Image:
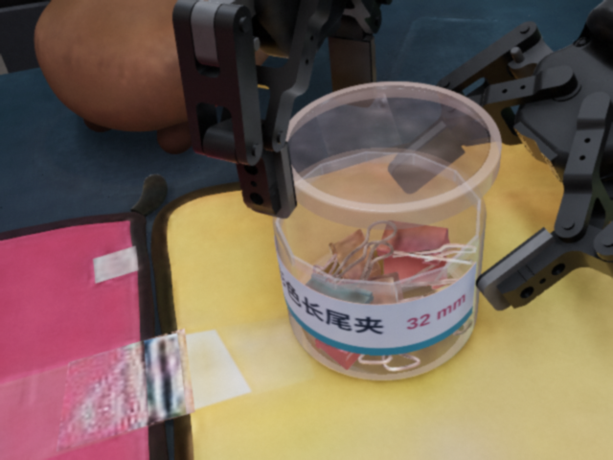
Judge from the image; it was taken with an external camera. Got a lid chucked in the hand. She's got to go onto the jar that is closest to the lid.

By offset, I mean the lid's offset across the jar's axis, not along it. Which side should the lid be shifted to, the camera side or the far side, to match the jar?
The camera side, 23.4 mm.
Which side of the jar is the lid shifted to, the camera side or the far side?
The far side, 23.4 mm.
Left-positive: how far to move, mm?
5.5 mm
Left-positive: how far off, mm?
-5.5 mm
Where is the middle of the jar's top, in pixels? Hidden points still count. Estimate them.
(377, 211)
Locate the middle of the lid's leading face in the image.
(387, 156)
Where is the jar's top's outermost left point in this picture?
(277, 215)
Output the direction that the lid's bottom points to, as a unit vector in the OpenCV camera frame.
[0.09, 0.74, 0.67]
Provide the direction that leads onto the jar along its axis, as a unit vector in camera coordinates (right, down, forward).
[0.10, 0.74, 0.66]
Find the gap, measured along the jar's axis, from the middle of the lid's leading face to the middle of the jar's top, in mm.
12.7
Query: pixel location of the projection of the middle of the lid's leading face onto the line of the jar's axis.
(376, 189)
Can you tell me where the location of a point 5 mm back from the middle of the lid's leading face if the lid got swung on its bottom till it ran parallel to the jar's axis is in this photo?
(387, 147)
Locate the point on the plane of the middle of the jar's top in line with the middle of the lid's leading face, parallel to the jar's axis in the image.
(388, 178)
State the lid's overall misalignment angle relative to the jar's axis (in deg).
1
